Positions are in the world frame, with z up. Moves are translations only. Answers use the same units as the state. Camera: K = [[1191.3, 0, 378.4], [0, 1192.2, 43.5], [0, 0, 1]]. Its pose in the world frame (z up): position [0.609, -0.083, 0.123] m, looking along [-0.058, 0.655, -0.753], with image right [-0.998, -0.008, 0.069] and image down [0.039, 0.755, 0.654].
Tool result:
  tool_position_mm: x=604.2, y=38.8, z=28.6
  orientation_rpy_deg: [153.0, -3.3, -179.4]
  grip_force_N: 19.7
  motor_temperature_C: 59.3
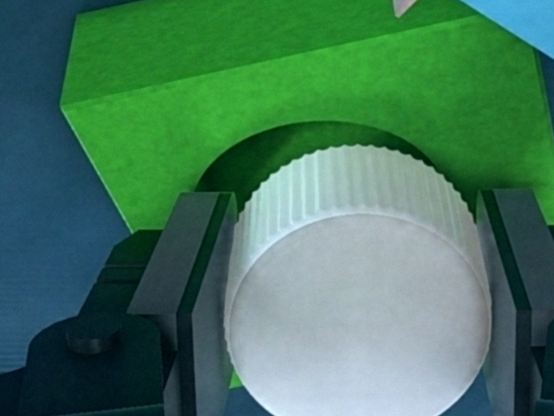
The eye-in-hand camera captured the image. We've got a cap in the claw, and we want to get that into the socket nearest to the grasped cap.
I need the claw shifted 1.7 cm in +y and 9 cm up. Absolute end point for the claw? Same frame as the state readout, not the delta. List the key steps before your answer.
Now at x=604.2, y=38.8, z=28.6
Move by x=0.0, y=17.0, z=90.0
x: 604.2 + 0.0 = 604.2
y: 38.8 + 17.0 = 55.8
z: 28.6 + 90.0 = 118.6
So: x=604.2, y=55.8, z=118.6
